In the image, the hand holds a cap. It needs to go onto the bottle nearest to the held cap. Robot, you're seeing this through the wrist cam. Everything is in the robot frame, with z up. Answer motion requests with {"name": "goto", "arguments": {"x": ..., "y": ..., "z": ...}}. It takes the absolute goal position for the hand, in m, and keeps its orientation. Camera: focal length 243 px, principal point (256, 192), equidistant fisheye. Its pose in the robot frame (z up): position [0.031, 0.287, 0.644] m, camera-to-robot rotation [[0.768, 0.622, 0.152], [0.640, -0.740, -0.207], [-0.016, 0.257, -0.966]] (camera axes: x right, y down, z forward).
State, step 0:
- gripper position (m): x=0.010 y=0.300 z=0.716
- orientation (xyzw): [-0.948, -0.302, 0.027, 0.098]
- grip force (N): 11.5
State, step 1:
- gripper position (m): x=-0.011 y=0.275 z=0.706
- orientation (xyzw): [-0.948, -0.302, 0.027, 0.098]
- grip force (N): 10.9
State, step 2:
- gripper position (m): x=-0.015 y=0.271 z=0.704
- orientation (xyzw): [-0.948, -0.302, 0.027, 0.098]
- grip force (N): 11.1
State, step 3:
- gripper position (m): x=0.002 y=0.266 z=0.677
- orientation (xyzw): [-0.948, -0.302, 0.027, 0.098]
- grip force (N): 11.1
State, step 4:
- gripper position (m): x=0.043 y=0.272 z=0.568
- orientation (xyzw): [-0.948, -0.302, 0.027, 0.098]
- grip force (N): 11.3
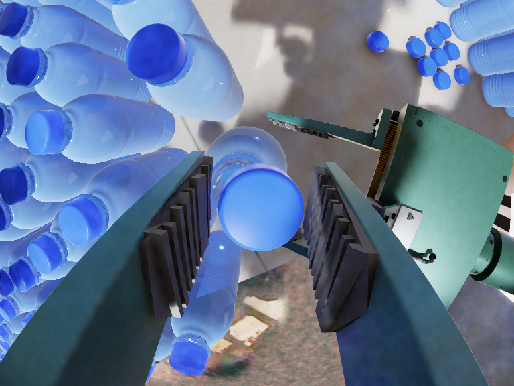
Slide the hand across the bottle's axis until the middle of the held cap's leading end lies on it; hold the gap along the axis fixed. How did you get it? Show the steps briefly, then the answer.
Now at x=0.043 y=0.272 z=0.568
Move by x=-0.007 y=-0.007 z=0.000
x: 0.043 - 0.007 = 0.036
y: 0.272 - 0.007 = 0.265
z: 0.568 + 0.000 = 0.568
Final answer: {"name": "goto", "arguments": {"x": 0.036, "y": 0.265, "z": 0.568}}
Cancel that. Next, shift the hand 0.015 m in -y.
{"name": "goto", "arguments": {"x": 0.043, "y": 0.257, "z": 0.568}}
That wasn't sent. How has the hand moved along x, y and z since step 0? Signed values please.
x=0.033 y=-0.028 z=-0.148
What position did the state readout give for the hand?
x=0.043 y=0.272 z=0.568
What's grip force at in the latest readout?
11.3 N
